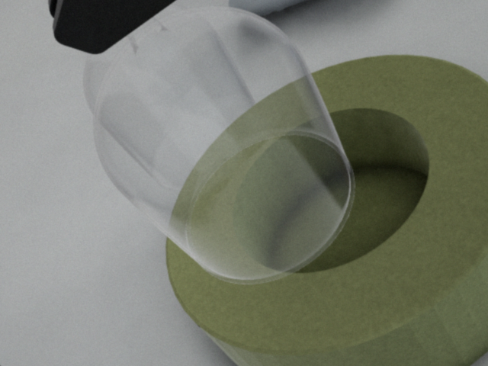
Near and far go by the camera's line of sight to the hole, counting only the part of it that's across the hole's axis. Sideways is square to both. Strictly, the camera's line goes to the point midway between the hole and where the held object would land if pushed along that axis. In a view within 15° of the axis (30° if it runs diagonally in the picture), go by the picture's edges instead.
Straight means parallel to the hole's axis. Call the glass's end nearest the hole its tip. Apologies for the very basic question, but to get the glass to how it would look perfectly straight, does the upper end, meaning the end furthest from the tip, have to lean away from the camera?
Yes

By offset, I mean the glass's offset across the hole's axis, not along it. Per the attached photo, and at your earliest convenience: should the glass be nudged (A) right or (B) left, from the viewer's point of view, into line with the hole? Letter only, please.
A

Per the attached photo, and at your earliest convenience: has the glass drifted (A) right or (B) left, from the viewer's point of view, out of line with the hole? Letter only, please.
B
